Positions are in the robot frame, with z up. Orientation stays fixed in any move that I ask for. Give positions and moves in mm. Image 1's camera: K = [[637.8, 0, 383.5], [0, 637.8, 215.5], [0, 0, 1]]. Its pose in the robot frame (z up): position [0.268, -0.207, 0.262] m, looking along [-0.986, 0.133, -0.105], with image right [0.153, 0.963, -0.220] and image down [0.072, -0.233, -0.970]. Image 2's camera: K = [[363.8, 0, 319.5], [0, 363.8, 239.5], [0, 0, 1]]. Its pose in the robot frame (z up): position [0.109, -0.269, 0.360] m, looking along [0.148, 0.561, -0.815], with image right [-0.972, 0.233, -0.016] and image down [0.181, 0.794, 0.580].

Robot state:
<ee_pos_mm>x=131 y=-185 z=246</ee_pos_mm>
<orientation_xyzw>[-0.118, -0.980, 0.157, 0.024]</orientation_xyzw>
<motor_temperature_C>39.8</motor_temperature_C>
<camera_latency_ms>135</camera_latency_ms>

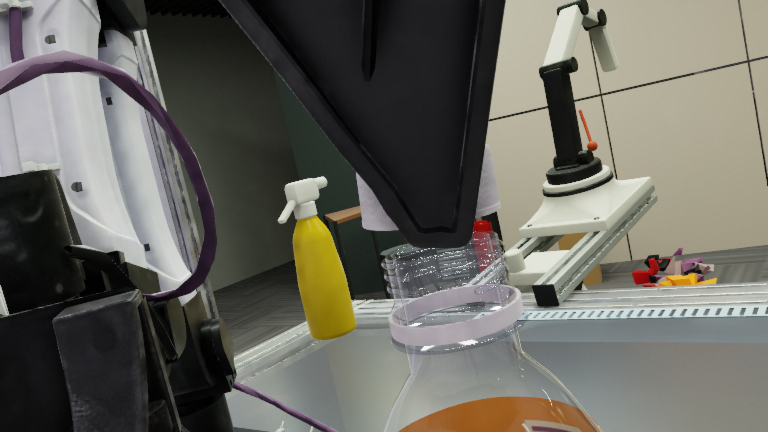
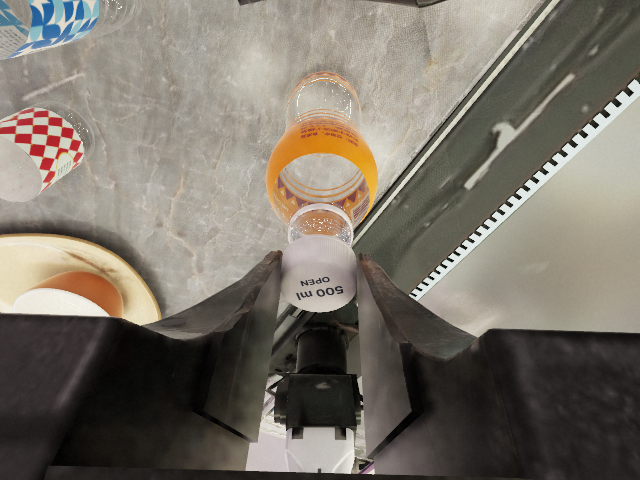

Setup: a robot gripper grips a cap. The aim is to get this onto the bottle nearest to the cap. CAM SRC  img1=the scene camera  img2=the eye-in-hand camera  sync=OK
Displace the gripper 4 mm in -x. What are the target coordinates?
x=127 y=-185 z=246
